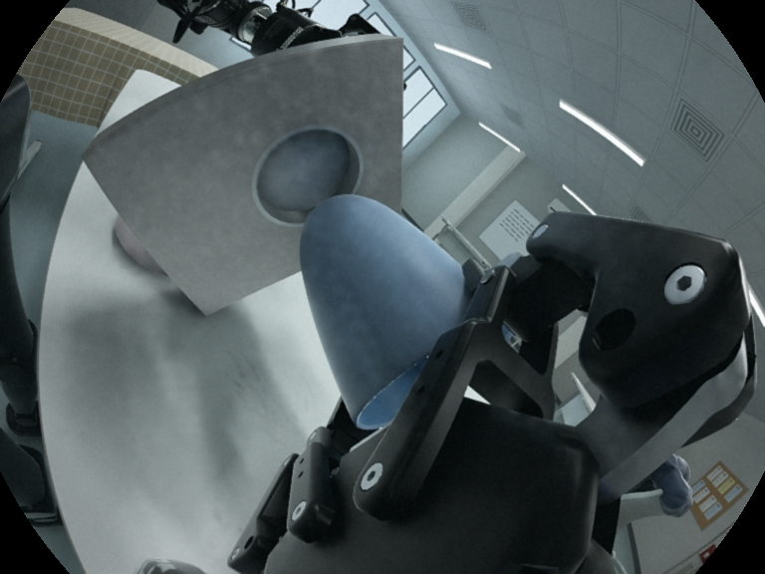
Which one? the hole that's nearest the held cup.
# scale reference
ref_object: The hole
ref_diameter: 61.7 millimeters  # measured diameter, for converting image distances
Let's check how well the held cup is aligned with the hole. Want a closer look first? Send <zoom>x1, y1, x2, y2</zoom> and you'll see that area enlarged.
<zoom>110, 70, 540, 500</zoom>
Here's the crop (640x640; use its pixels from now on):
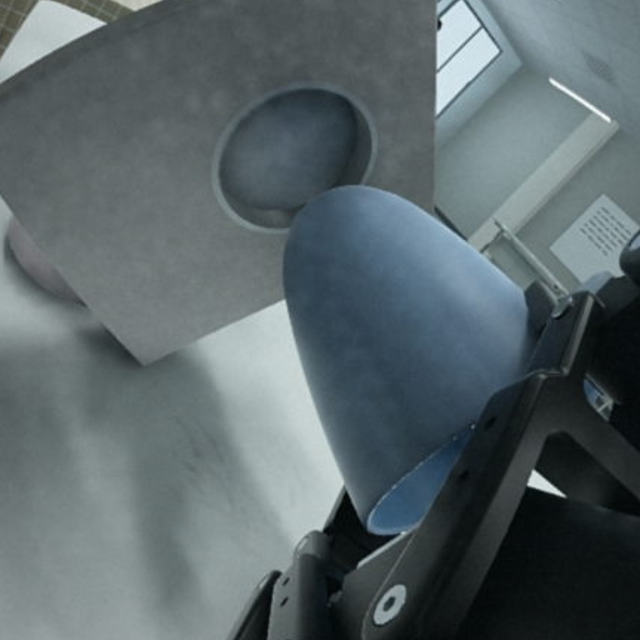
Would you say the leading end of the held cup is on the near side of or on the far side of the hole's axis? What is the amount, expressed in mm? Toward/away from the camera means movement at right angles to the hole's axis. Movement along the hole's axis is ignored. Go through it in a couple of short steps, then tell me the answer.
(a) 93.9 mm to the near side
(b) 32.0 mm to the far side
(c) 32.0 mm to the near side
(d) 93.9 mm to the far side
Leading end at [340, 235], hole at [298, 163]
Gap along the axis ≈ 13.6 mm
Pushed straight in, it lands at [328, 216]
Its miss has a component of 60.5 px to the far side
Scale that way ≈ 1.89 px/mm
Offset = 60.5 / 1.89 = 32.0 mm
So: b
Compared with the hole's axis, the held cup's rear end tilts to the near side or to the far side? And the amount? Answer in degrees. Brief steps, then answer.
Leading end at [340, 235]
50 mm back along its center line: [394, 316]
If it were straight, that would be at [397, 323]
The difference has a component of 6.6 px to the near side
At about 1.52 px/mm, that's 6.6 / 1.52 = 4.3 mm
Its rear end leans asin(4.3 / 50) = 5° that way, so its leading end points to the far side
So: 5° to the near side
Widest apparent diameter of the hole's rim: 162 px
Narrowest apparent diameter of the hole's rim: 129 px
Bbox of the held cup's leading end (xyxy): [284, 183, 393, 280]
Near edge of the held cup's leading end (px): [314, 195]
